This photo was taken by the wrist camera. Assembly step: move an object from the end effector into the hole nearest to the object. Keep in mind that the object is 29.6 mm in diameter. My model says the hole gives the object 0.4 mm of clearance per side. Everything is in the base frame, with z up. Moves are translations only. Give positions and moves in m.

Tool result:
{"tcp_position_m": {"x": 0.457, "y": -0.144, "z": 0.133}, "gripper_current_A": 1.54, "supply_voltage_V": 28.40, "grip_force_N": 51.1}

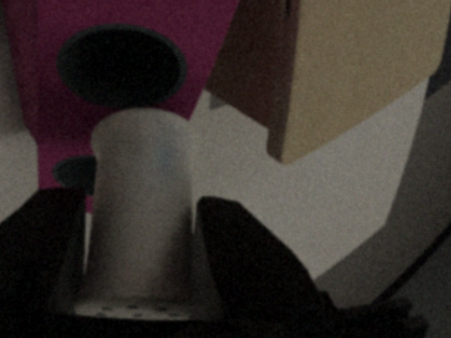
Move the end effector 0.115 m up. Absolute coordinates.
{"x": 0.457, "y": -0.144, "z": 0.248}
